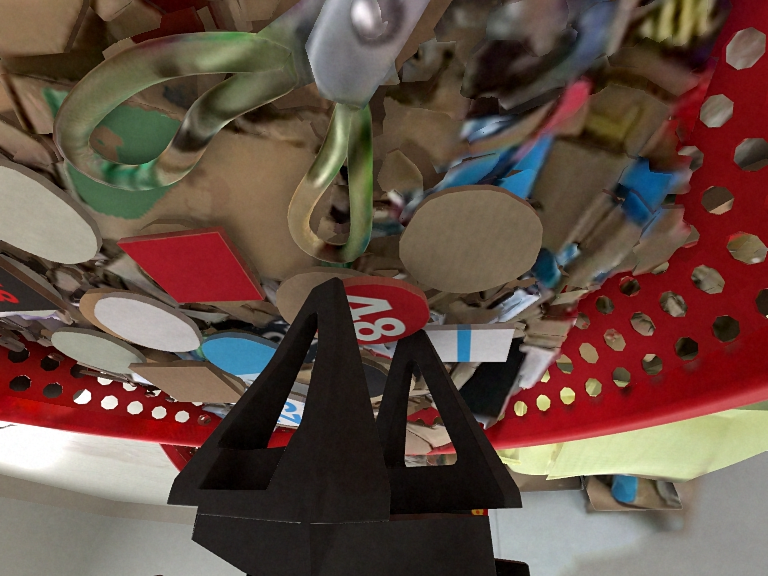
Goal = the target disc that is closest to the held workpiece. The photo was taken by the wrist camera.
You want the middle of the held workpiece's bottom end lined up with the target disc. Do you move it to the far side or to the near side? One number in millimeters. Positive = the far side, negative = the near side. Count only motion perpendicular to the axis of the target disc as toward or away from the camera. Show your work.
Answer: Leading end at (367, 311), target disc at (336, 312)
Gap along the axis ≈ 7.9 mm
Pushed straight on, it lands at (369, 297)
Its miss has a component of 20.8 px to the near side
Scale that way ≈ 1.23 px/mm
Offset = 20.8 / 1.23 = 16.9 mm
So: 16.9

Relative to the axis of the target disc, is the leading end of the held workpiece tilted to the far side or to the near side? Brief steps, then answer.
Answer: Leading end at (367, 311)
10 mm back along its center line: (367, 330)
If it were straight, that would be at (364, 329)
The difference has a component of 1.2 px to the far side
At about 1.26 px/mm, that's 1.2 / 1.26 = 1.0 mm
Its rear end leans asin(1.0 / 10) = 6° that way, so its leading end points to the near side
So: Near side

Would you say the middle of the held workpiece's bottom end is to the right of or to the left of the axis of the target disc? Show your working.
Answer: Leading end at (367, 311), target disc at (336, 312)
Gap along the axis ≈ 7.9 mm
Pushed straight on, it lands at (369, 297)
Its miss has a component of 29.7 px right
Scale that way ≈ 2.05 px/mm
Offset = 29.7 / 2.05 = 14.5 mm
So: Right

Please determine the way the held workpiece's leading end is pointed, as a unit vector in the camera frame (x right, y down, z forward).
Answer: [-0.02, -0.83, 0.56]

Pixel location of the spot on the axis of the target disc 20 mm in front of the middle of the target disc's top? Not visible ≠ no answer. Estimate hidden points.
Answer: (328, 346)
